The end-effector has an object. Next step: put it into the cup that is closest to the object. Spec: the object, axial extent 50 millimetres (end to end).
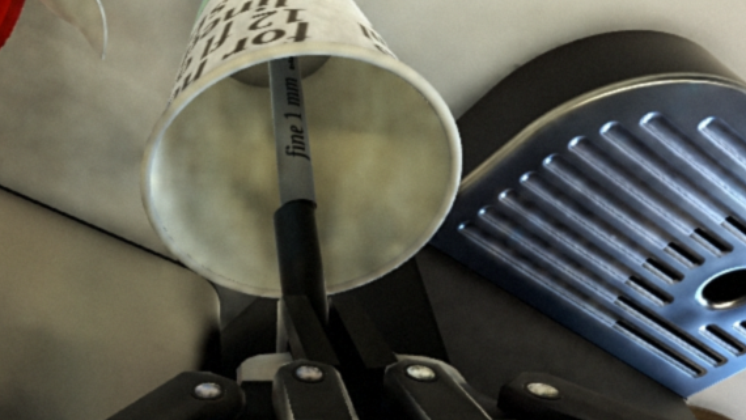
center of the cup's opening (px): (296, 191)
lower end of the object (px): (293, 217)
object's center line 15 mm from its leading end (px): (299, 258)
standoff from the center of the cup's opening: 4.1 mm
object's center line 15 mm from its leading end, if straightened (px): (299, 252)
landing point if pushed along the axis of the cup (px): (292, 207)
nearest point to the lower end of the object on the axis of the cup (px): (298, 200)

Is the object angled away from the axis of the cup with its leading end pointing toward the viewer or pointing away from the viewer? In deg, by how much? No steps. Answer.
8° toward

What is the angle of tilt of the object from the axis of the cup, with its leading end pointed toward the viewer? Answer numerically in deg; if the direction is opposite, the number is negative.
8

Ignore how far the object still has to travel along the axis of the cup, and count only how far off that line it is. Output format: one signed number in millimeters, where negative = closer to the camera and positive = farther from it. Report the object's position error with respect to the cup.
5.7
